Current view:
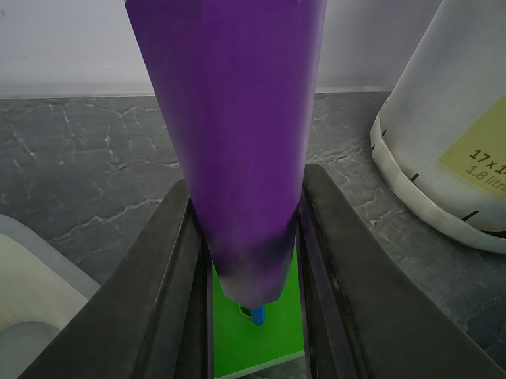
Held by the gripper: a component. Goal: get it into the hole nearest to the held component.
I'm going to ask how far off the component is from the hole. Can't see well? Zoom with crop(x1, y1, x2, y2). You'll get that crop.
crop(200, 250, 320, 370)
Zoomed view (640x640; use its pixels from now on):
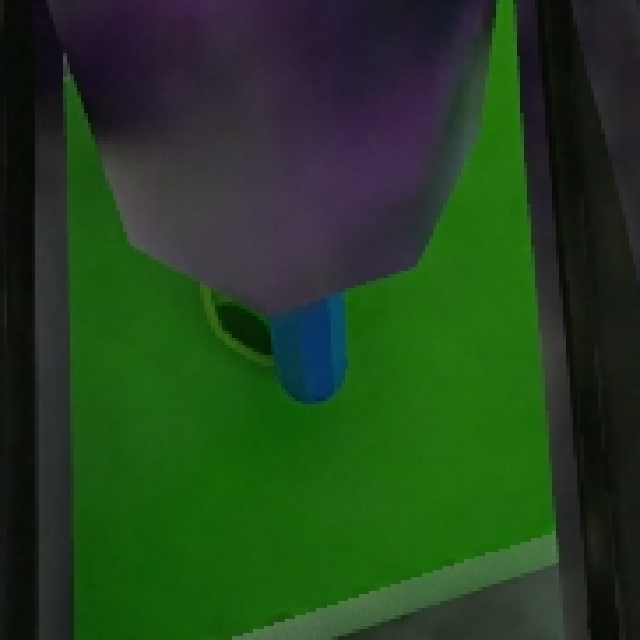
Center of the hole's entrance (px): (272, 288)
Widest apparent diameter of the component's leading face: 65 px
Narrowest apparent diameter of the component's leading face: 62 px
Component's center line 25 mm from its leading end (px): (300, 265)
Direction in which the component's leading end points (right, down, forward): [0.04, 0.60, 0.80]
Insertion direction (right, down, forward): [-0.20, 0.59, 0.79]
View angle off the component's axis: 14°
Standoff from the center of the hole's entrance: 1.7 mm
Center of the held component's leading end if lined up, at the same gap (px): (277, 281)
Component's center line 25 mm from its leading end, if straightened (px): (398, 270)
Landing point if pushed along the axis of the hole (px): (306, 382)
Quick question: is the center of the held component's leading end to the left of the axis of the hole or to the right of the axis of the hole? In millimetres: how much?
2.6 mm right
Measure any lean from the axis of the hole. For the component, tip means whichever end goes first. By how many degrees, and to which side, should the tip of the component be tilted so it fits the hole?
14° to the left
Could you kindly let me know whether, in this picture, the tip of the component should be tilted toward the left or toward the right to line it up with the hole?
The tip should be tilted toward the left.
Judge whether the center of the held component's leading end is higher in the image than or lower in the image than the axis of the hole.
Lower
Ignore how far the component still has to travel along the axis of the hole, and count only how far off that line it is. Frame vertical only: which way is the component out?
Toward the bottom
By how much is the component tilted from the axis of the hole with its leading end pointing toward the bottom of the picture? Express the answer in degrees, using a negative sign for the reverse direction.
0
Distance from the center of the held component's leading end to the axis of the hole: 7.1 mm
